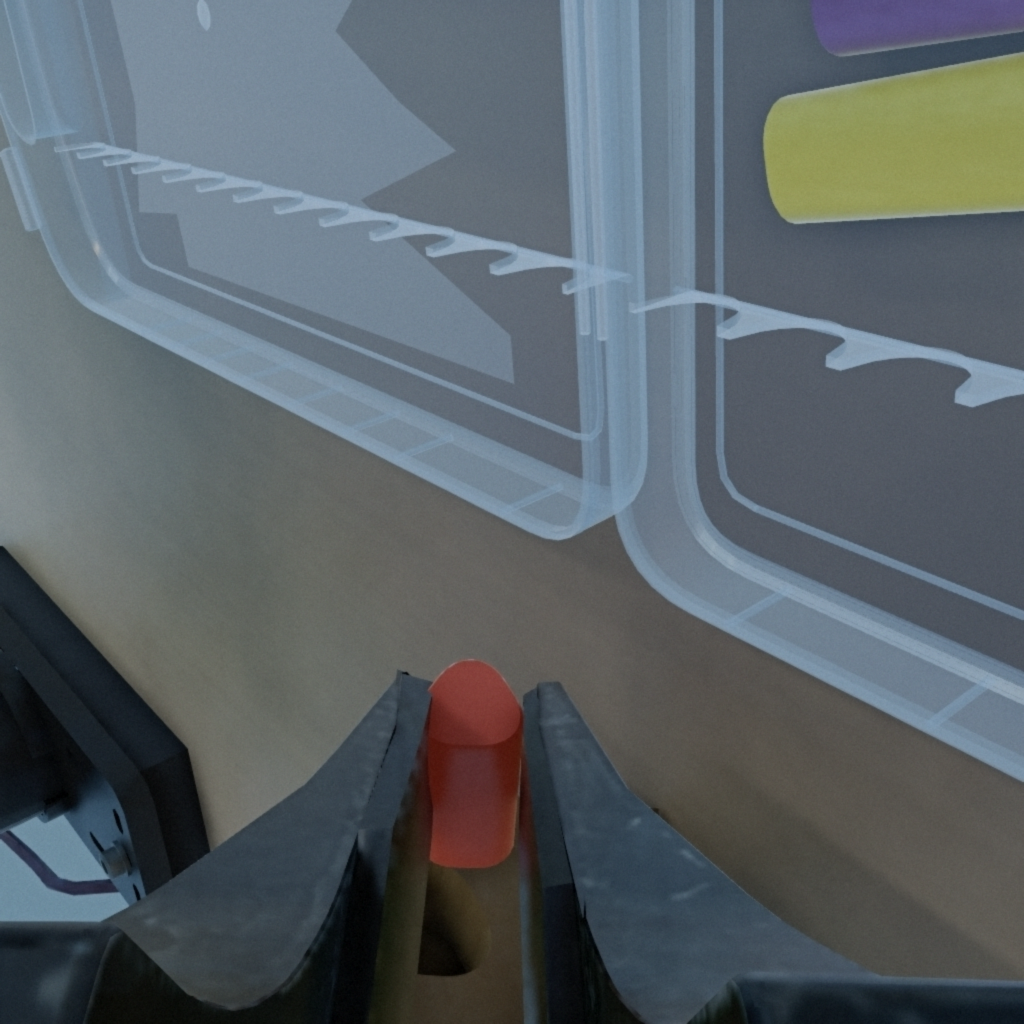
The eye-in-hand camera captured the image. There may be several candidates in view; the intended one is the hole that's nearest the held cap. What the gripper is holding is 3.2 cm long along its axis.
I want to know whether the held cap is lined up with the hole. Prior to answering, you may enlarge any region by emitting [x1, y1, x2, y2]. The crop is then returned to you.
[230, 514, 740, 1024]
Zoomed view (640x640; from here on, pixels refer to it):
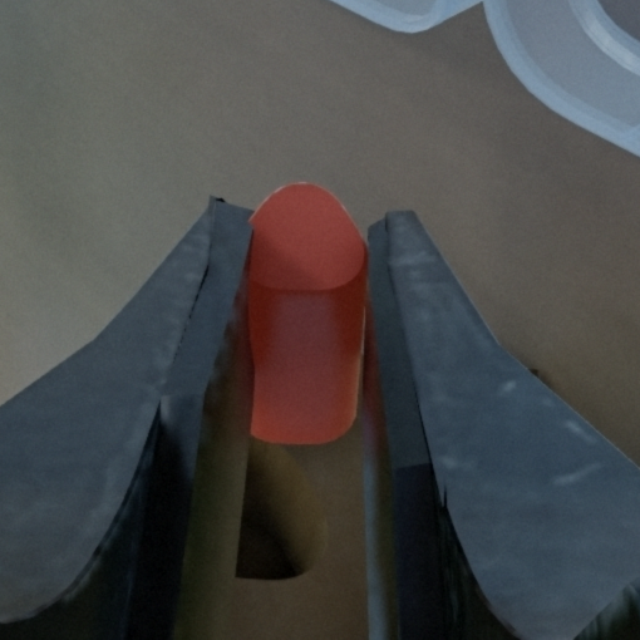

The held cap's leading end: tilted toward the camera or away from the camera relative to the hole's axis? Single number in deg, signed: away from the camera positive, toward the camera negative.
8

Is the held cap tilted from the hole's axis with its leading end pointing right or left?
Right

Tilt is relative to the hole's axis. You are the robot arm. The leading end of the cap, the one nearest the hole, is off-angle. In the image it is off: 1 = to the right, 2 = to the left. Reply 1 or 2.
1

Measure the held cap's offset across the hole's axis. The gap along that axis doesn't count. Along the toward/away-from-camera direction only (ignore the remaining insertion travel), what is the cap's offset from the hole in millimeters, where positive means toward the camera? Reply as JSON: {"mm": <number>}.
{"mm": -2.8}

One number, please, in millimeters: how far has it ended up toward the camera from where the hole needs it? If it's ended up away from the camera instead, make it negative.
-2.8 mm

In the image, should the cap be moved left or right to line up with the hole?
Left

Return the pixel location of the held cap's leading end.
(296, 395)

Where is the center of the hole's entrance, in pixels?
(251, 512)

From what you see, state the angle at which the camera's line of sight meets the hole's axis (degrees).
29

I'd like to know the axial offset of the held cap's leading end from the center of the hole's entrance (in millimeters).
21.3

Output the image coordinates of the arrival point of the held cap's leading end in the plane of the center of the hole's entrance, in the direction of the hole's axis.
(273, 494)

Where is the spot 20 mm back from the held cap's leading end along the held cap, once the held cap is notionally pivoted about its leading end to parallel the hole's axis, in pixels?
(322, 283)
